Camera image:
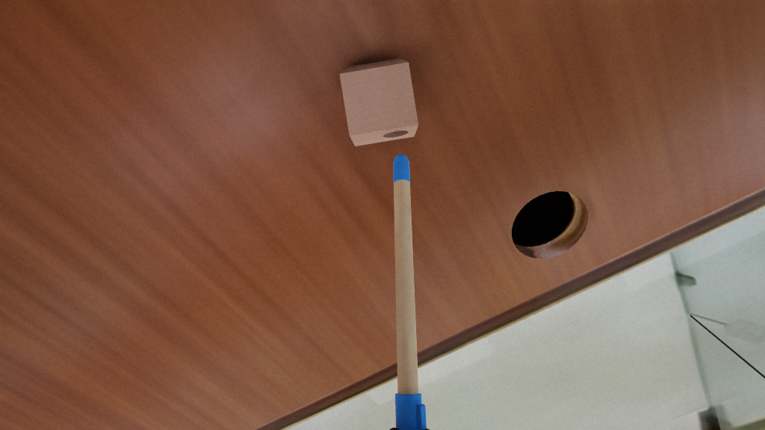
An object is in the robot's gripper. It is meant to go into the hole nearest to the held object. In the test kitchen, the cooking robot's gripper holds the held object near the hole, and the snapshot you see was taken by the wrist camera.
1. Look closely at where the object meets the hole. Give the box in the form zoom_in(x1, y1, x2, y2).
zoom_in(340, 70, 480, 210)
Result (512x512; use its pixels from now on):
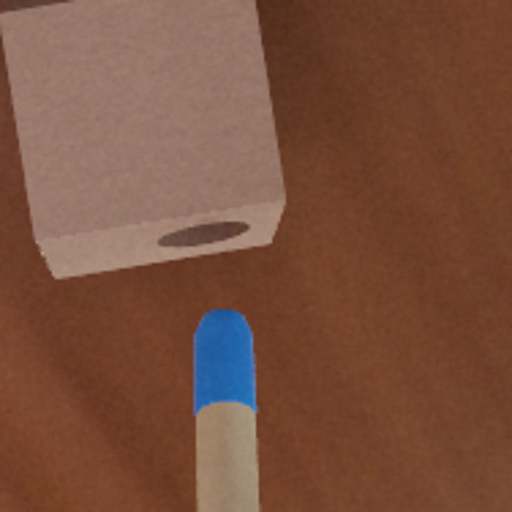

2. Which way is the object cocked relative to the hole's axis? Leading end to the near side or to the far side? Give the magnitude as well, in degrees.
25.6 deg to the far side

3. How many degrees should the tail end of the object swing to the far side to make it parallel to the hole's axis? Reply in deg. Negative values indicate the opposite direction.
25.6

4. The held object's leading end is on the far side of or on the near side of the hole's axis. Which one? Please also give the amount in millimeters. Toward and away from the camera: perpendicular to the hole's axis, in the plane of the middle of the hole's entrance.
9.4 mm to the near side

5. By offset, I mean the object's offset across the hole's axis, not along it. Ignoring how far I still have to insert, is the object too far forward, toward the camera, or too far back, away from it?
It's too far forward.

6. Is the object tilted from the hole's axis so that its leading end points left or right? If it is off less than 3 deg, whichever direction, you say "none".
right

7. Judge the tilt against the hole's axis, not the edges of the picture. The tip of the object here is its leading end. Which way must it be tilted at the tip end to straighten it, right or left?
left
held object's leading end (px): (222, 321)
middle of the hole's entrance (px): (203, 235)
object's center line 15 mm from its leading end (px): (225, 419)
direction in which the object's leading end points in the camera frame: [0.00, -0.91, 0.41]
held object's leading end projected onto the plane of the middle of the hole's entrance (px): (206, 219)
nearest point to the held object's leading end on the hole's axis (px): (218, 331)
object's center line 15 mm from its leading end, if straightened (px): (240, 432)
